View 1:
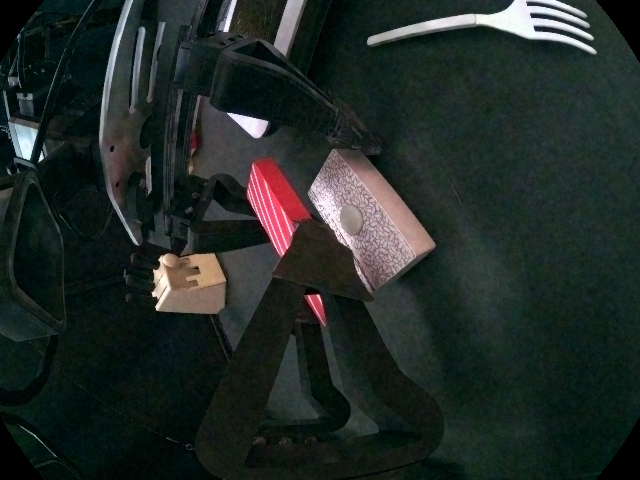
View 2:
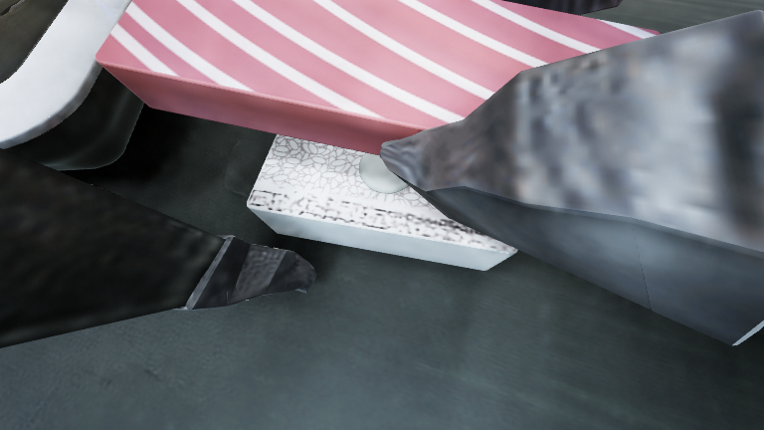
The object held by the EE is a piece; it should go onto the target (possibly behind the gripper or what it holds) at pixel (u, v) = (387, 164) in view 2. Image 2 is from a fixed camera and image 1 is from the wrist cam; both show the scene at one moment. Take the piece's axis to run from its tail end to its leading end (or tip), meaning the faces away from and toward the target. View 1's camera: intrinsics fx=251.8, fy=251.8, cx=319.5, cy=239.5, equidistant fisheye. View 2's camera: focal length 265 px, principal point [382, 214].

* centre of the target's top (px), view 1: [349, 220]
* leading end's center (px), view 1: [304, 234]
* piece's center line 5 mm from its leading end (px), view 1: [294, 237]
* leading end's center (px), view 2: [388, 92]
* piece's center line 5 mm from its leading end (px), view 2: [390, 69]
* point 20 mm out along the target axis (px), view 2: [388, 107]
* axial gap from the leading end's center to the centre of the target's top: 26.4 mm
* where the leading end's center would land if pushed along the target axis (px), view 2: [387, 174]
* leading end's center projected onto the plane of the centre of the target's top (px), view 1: [346, 224]

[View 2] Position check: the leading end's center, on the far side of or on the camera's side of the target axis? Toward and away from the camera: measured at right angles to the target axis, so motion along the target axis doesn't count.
camera's side

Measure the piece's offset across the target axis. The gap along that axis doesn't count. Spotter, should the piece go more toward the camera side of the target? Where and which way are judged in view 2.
No

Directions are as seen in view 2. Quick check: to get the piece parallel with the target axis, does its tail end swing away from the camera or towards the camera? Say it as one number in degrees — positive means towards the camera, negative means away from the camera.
-8

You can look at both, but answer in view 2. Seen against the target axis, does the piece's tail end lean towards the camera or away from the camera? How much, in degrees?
towards, 8°

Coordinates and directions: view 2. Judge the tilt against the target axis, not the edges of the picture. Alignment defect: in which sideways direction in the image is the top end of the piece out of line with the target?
Right

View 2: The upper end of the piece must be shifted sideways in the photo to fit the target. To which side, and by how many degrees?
Left, 3°
